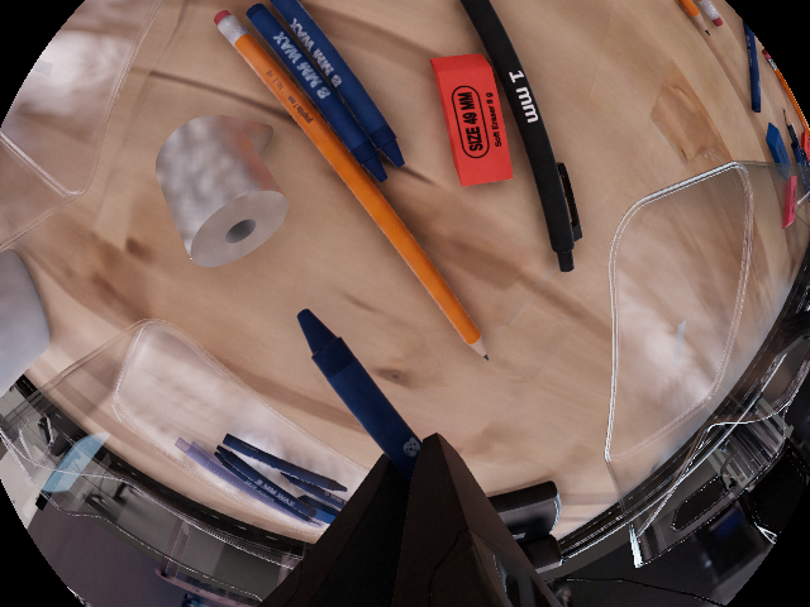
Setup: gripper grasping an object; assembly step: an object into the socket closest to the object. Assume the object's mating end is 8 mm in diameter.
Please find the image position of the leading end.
[301, 311]

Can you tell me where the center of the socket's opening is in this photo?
[240, 231]

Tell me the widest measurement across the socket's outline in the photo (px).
35 px

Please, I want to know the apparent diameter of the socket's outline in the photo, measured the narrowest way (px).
17 px

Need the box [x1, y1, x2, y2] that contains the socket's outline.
[225, 219, 256, 243]

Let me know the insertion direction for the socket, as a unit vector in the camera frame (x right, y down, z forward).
[-0.59, -0.81, 0.00]

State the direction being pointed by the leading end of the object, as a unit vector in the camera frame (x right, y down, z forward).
[-0.58, -0.82, -0.02]

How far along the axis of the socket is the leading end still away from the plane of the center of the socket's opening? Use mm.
26.7 mm

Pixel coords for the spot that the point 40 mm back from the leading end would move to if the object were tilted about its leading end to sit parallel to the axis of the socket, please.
[410, 453]

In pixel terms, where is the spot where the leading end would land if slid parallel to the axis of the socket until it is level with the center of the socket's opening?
[243, 219]

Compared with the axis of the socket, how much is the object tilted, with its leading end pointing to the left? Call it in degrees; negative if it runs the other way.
0

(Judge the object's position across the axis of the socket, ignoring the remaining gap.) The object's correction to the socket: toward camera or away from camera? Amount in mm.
Away from camera, 4.2 mm.

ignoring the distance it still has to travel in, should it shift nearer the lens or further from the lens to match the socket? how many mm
further from the lens, 4.2 mm
